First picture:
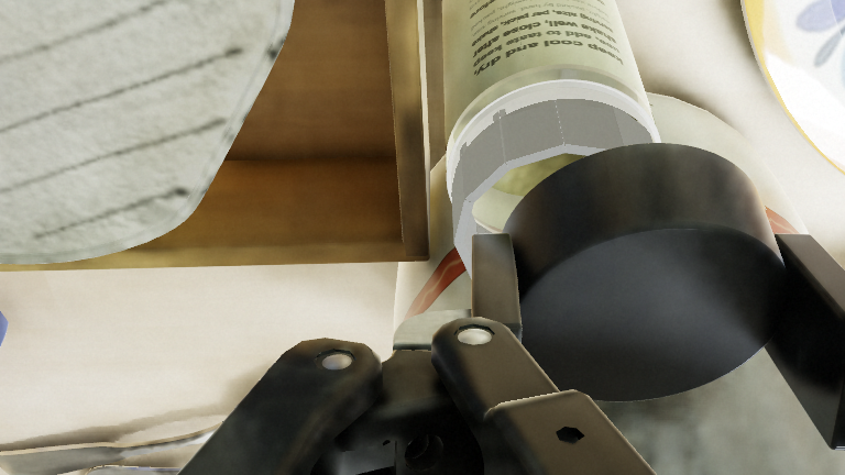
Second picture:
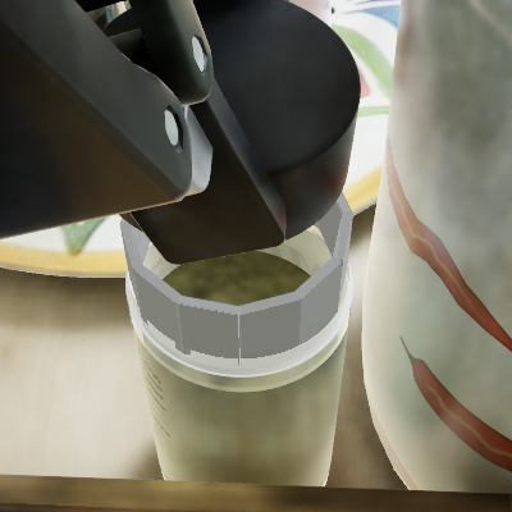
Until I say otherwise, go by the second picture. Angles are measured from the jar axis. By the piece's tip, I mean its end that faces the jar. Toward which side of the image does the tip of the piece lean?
Left
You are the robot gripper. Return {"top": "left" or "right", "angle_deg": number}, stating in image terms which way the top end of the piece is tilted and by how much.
{"top": "right", "angle_deg": 4}
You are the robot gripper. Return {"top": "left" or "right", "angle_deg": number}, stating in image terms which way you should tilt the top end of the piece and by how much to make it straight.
{"top": "left", "angle_deg": 4}
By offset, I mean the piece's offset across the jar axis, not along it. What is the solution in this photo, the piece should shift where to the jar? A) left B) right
B
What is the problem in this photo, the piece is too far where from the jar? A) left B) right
A
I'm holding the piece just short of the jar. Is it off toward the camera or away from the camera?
It's off away from the camera.
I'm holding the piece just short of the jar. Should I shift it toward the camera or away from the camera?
I should shift it toward the camera.
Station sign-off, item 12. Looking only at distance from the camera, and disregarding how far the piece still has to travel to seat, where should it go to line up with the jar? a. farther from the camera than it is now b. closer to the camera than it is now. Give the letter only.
b
